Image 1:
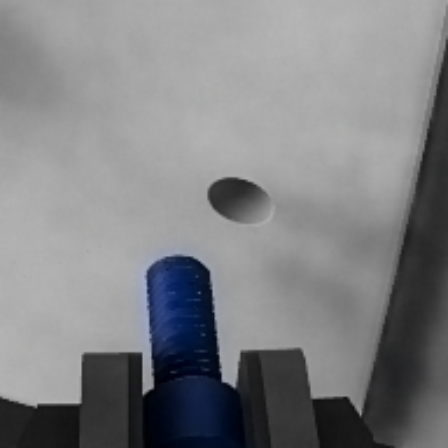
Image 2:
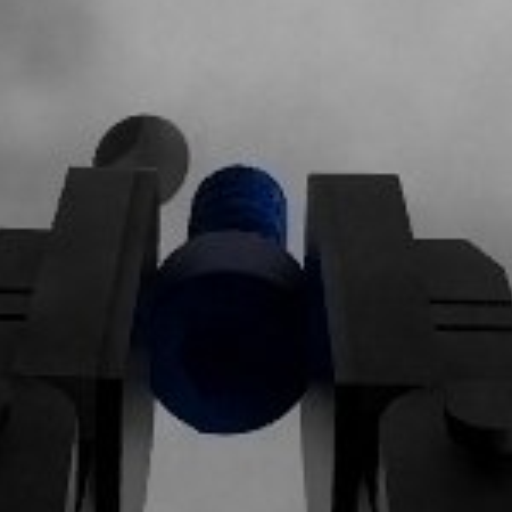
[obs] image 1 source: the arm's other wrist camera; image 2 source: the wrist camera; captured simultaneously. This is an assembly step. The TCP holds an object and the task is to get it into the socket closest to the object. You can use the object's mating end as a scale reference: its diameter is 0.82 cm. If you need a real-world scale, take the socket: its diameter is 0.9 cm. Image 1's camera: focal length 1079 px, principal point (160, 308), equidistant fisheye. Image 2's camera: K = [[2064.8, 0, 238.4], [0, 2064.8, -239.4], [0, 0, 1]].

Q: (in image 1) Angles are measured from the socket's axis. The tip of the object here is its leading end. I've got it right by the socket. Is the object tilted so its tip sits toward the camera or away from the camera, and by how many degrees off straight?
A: Tip away from the camera, 7°

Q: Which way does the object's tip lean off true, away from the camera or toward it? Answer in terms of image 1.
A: Away

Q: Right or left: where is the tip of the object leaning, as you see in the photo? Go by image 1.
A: left

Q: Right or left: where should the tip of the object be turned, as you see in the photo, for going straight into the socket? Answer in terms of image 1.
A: right

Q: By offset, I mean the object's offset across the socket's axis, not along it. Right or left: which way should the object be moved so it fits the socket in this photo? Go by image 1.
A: right
